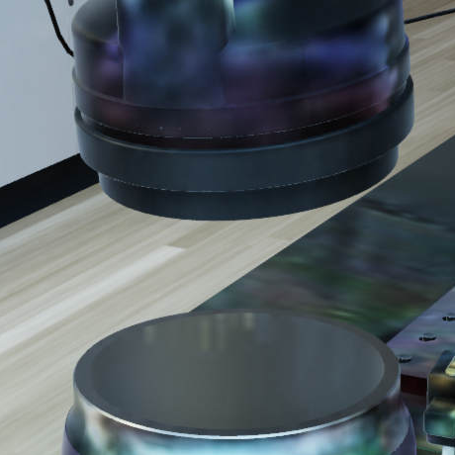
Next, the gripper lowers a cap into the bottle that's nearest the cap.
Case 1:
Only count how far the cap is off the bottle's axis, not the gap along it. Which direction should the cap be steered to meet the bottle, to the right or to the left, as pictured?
It should be steered to the left.

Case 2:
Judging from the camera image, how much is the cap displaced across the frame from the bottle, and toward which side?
4 mm toward the right

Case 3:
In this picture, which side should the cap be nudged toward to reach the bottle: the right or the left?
It should be nudged toward the left.

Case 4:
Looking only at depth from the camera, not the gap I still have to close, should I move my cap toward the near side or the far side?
Toward the near side.

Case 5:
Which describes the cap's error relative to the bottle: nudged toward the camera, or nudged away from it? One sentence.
It's nudged away from the camera.

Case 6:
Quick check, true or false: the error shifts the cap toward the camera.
False

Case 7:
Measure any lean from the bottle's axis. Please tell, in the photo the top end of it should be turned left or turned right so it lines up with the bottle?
right

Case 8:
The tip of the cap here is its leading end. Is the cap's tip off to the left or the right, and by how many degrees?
The right, 3°

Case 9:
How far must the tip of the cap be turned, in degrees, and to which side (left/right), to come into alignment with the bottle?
3 degrees, left

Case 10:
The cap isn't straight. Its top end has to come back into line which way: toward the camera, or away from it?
away

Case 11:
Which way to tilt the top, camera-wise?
Away from the camera.

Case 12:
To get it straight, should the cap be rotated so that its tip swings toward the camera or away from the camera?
Toward the camera
